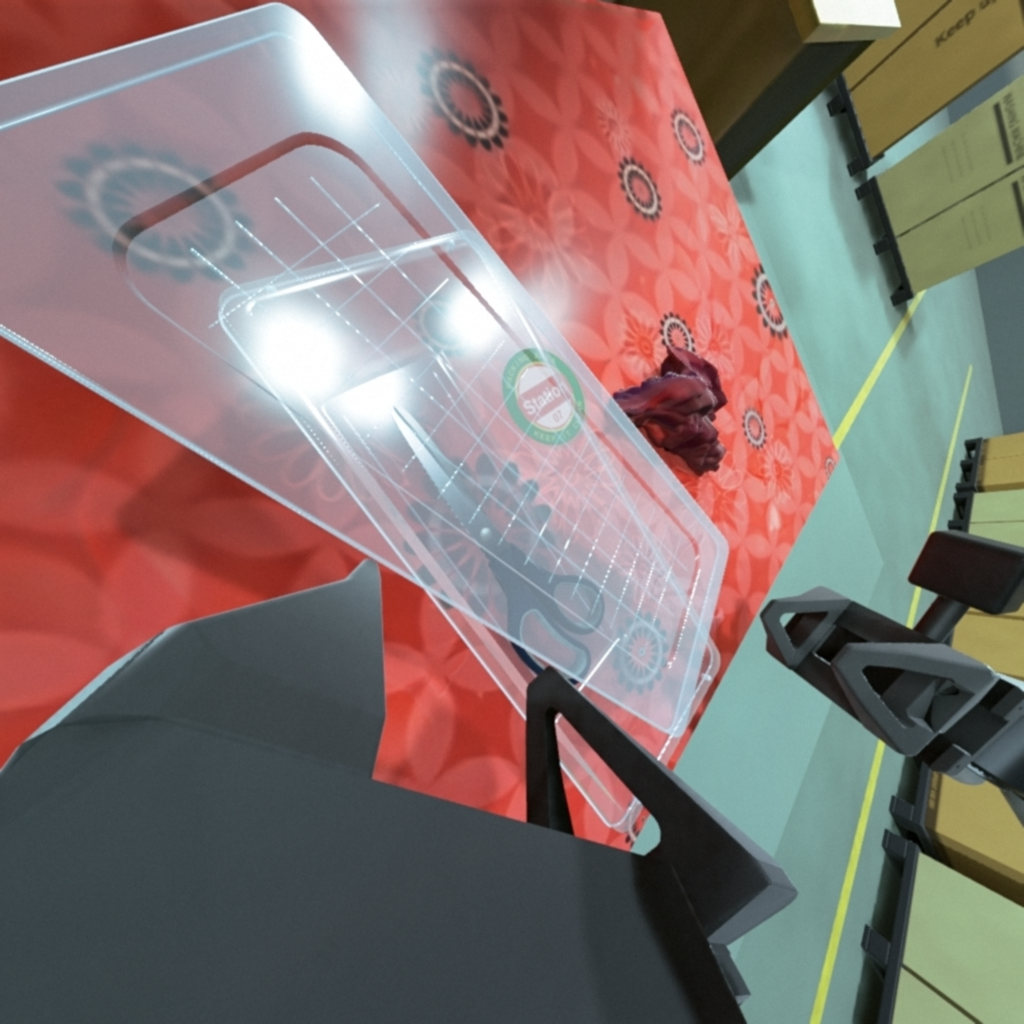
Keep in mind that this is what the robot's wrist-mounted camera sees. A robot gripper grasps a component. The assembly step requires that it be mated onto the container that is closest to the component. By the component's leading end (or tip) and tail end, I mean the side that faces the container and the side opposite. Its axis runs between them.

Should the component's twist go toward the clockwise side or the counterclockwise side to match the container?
clockwise
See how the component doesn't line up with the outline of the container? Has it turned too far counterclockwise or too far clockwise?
counterclockwise
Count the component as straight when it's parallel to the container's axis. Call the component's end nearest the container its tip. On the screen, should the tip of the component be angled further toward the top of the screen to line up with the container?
No
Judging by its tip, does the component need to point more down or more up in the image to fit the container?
down
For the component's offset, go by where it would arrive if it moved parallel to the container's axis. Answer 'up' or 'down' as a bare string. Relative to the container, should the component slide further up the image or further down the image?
down
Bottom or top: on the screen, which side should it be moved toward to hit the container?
bottom
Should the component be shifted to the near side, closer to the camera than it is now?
No
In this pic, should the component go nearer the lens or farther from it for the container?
Farther
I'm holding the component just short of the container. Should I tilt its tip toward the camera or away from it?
Away from the camera.
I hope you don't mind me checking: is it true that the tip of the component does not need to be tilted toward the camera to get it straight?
Yes
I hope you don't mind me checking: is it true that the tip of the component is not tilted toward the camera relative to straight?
No
